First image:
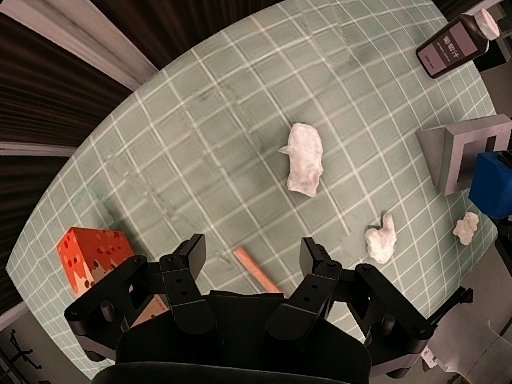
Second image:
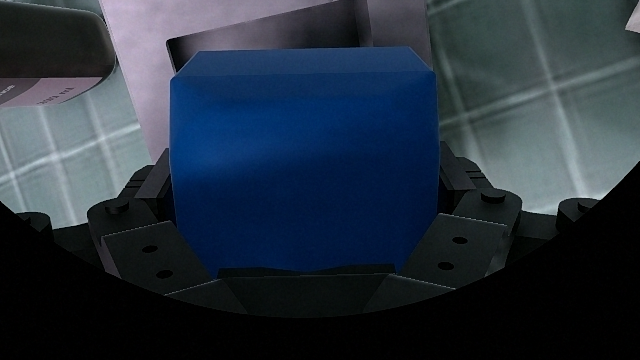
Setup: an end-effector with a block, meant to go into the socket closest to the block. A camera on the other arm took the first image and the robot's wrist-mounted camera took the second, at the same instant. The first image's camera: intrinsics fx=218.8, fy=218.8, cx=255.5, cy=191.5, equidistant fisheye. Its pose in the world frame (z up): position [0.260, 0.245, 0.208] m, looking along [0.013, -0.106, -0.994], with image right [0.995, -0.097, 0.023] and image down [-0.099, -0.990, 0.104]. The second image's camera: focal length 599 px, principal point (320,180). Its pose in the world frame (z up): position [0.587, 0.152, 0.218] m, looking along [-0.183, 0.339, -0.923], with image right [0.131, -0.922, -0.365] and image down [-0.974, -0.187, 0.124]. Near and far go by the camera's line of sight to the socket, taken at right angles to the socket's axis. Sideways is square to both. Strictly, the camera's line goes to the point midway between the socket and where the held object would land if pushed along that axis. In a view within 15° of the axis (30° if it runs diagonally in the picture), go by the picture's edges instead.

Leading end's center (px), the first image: (487,174)
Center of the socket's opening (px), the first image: (477,159)
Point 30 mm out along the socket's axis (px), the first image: (488,173)
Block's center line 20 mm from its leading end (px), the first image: (496,181)
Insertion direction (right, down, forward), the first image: [0.11, -0.68, 0.72]
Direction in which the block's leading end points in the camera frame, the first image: [0.13, -0.51, 0.85]
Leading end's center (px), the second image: (306,151)
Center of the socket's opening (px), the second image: (288,113)
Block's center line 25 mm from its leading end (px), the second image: (306,181)
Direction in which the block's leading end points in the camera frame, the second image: [-0.02, -0.37, 0.93]
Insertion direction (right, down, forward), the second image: [-0.23, -0.39, 0.89]
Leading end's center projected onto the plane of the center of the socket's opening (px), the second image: (288,121)
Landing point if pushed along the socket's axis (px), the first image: (475,159)
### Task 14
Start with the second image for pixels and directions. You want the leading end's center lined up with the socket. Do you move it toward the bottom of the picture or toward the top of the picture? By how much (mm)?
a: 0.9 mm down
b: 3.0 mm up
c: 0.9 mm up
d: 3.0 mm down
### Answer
b
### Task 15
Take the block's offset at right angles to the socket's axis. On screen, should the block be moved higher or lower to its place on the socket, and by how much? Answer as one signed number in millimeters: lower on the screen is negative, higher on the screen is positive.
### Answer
+3.0 mm
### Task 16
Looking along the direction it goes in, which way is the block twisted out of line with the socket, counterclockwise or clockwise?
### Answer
It's twisted 10° clockwise out of line.
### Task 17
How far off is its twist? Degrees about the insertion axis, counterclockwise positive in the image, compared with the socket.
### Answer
-10
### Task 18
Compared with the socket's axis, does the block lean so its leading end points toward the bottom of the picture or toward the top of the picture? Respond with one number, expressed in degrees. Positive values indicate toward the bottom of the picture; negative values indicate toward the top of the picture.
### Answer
+2
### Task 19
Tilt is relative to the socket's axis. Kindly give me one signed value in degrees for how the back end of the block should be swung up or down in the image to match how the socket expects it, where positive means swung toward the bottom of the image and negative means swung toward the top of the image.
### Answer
+2°
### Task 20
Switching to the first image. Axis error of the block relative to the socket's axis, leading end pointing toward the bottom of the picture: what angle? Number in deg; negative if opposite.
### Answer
+11
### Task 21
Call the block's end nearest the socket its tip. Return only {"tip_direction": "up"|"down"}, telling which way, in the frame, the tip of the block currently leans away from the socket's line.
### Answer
{"tip_direction": "down"}
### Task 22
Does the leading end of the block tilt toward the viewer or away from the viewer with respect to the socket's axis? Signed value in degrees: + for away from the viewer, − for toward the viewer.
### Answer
+5
